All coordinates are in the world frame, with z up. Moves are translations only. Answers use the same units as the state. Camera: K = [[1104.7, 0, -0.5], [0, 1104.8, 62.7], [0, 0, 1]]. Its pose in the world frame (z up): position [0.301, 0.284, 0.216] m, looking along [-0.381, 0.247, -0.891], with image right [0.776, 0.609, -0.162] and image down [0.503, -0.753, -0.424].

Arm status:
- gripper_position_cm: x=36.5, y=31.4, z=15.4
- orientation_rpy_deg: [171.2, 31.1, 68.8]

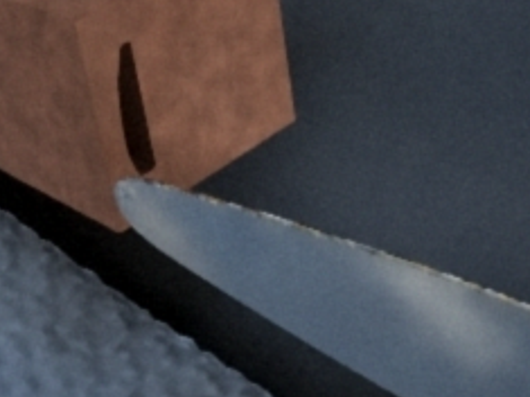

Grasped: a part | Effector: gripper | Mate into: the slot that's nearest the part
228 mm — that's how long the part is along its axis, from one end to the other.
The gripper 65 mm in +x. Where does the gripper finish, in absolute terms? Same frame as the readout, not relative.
x=43.0, y=31.4, z=15.4
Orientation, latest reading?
[171.2, 31.1, 68.8]
